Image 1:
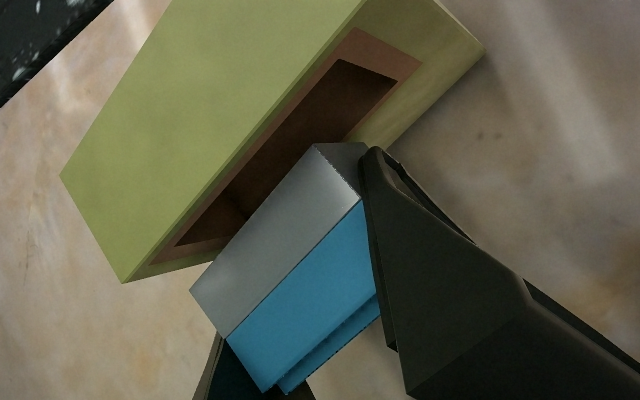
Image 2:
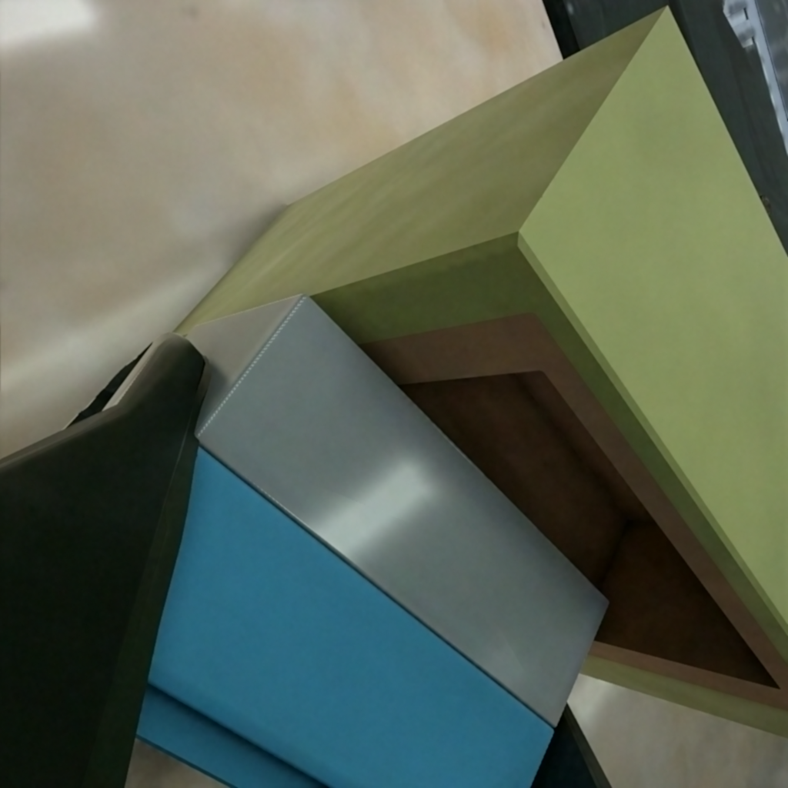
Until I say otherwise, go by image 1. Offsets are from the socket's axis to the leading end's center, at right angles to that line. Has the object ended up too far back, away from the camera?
Yes
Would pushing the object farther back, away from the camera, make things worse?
Yes
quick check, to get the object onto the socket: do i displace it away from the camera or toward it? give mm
toward the camera, 22 mm
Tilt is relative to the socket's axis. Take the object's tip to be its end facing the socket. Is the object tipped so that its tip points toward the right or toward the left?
Its tip points toward the left.
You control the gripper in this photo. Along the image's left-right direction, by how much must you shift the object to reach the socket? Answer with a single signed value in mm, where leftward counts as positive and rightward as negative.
-11 mm
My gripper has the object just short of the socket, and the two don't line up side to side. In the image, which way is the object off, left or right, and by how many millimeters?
Left, 11 mm
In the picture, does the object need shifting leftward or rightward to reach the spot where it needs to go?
It needs shifting rightward.
